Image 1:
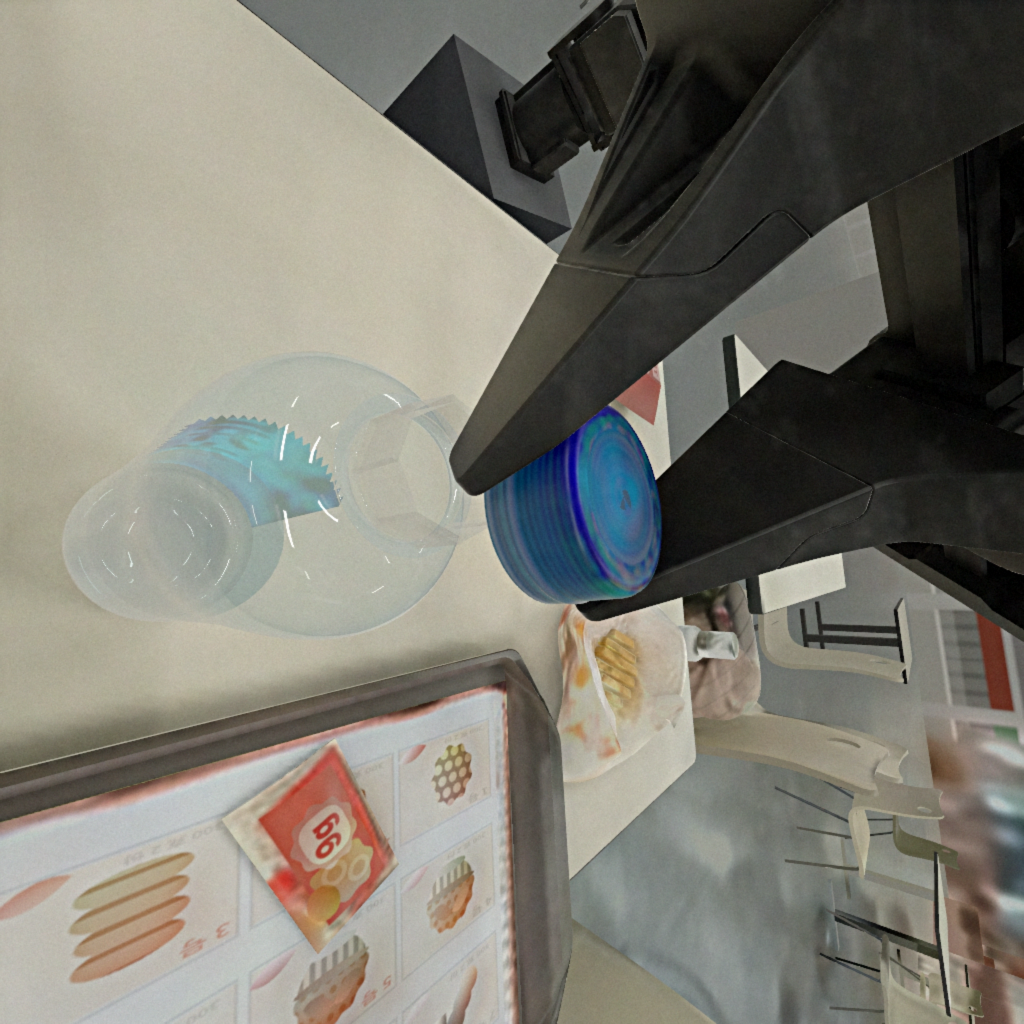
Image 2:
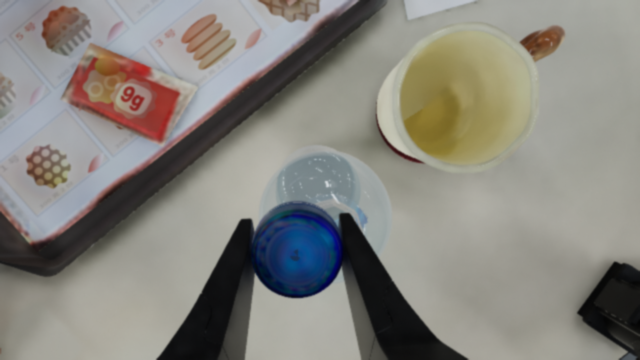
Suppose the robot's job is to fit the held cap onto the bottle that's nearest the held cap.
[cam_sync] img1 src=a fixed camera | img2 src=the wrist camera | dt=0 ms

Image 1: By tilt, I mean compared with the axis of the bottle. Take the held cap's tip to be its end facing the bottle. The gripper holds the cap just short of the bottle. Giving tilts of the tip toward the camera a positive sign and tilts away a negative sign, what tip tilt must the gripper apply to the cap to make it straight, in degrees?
-2°
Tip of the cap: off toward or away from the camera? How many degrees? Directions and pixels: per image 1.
Toward, 2°
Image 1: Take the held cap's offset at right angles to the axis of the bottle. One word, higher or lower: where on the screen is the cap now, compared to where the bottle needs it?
lower
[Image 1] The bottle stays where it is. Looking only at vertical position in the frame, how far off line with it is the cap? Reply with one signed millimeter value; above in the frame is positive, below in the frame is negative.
-11.0 mm
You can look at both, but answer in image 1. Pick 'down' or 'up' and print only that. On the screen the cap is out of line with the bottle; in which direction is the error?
down
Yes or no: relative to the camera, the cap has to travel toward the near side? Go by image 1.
Yes
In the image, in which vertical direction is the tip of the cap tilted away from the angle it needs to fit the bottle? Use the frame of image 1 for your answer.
Down
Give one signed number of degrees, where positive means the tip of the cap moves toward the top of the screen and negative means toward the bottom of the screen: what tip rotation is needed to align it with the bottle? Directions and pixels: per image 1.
2
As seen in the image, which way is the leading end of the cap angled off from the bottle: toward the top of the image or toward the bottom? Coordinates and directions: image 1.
bottom
